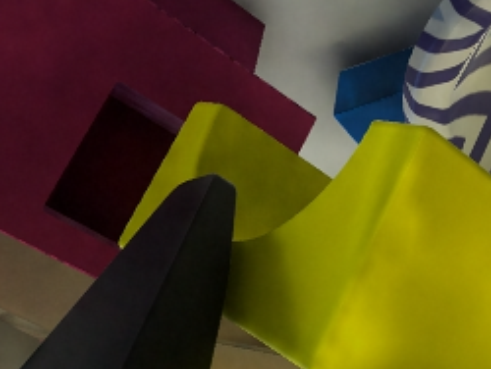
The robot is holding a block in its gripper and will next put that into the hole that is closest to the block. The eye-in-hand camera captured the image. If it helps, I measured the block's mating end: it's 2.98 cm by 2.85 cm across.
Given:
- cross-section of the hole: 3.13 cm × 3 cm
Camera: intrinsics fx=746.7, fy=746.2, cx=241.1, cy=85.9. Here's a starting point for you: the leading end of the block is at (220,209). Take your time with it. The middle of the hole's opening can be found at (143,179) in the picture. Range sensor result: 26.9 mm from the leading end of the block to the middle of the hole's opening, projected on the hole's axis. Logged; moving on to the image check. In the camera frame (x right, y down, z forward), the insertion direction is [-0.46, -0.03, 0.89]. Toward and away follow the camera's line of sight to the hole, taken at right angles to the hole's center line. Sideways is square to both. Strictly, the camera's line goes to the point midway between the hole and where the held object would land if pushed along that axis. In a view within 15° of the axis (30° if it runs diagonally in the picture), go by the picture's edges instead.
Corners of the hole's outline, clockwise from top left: (117,79), (233,152), (167,275), (40,210)
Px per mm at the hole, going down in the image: 4.9
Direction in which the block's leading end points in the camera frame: [-0.47, -0.03, 0.88]
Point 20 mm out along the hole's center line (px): (180,194)
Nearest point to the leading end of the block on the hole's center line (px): (195,201)
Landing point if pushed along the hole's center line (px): (164,186)

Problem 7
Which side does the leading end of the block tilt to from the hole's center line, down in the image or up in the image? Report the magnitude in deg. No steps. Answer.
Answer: Down, 0.5 degrees

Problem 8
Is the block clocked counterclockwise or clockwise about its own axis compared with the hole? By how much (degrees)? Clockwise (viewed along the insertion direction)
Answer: Clockwise, 0.7 degrees

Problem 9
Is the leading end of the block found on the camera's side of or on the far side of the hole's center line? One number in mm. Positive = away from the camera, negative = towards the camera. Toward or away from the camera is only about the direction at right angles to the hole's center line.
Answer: 5.2
